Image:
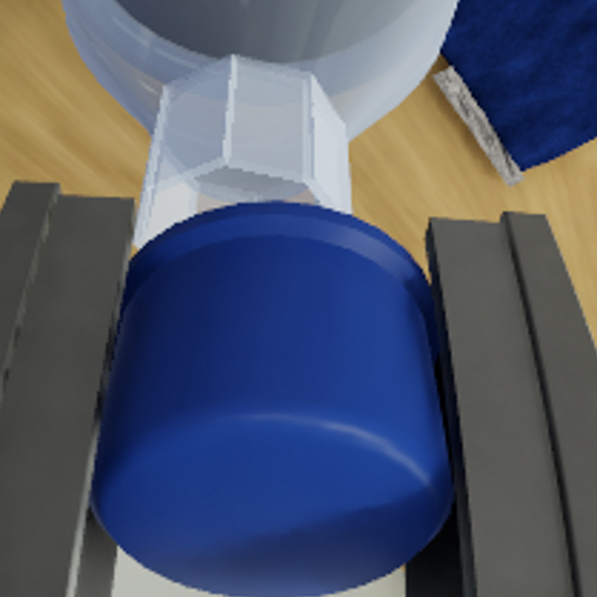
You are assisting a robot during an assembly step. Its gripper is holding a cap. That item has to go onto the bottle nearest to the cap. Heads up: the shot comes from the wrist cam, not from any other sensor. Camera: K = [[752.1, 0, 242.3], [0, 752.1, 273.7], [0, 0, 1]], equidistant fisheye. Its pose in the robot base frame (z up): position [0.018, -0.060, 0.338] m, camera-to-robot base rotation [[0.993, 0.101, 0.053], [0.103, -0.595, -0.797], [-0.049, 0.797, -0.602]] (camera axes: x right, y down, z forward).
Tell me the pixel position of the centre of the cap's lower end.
(273, 336)

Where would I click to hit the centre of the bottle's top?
(239, 237)

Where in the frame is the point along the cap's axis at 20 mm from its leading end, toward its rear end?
(270, 503)

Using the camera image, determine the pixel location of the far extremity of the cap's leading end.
(265, 436)

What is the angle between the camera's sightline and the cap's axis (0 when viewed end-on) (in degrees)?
46 deg

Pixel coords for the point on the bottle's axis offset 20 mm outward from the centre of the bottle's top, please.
(230, 377)

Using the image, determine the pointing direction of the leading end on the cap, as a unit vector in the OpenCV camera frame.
[0.04, -0.65, 0.76]

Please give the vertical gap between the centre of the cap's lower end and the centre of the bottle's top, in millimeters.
18.9 mm

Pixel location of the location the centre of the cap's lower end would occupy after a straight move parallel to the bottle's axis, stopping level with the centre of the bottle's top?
(277, 200)

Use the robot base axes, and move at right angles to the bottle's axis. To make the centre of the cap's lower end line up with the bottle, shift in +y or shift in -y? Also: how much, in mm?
-y, 7.4 mm

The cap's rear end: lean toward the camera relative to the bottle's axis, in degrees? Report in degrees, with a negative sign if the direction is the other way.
12

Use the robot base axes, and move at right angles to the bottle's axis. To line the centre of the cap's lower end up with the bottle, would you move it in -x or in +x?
-x

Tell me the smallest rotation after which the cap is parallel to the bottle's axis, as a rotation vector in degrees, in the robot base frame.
[12, 1, 0]

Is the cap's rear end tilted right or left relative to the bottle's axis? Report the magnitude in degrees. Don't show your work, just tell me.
0 deg

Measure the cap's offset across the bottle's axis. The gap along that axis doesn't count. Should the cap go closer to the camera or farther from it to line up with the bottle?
Farther

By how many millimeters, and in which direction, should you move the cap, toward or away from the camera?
7.0 mm away from the camera

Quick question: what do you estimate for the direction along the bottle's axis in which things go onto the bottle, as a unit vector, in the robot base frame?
[0.00, 0.00, -1.00]

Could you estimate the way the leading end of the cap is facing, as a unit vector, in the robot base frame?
[0.01, -0.21, -0.98]

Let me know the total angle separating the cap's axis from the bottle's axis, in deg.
12 deg
